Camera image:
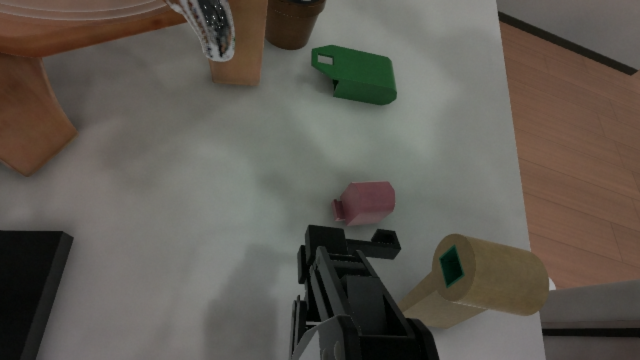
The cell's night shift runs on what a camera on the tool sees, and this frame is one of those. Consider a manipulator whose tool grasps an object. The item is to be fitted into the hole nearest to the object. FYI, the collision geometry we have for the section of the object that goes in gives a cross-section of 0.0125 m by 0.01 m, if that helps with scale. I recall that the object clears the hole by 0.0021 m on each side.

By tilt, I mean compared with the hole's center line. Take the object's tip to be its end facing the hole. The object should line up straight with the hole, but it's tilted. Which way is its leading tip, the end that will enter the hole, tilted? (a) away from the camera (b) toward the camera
a

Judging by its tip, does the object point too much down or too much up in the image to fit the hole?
up

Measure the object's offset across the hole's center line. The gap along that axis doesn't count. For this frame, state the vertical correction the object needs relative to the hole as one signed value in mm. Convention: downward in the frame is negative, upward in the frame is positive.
-4.5 mm

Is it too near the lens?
No

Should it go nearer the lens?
Yes
